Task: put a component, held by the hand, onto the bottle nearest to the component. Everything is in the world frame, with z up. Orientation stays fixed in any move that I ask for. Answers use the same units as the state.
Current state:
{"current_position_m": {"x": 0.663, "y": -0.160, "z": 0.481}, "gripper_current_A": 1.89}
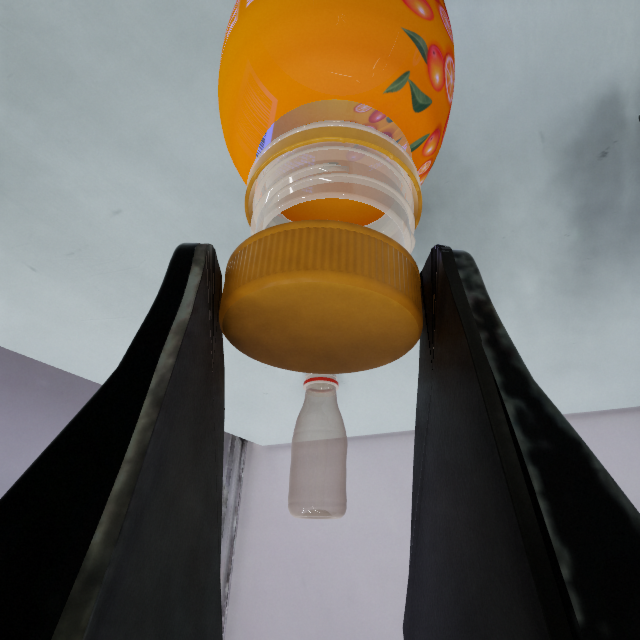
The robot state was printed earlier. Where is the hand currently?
{"x": 0.663, "y": -0.160, "z": 0.481}

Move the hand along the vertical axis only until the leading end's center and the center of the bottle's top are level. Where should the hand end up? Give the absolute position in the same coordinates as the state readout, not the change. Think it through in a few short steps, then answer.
Now at {"x": 0.663, "y": -0.160, "z": 0.481}
Move by {"x": 0.000, "y": 0.000, "z": -0.007}
x: 0.663 + 0.000 = 0.663
y: -0.160 + 0.000 = -0.160
z: 0.481 - 0.007 = 0.474
So: {"x": 0.663, "y": -0.160, "z": 0.474}
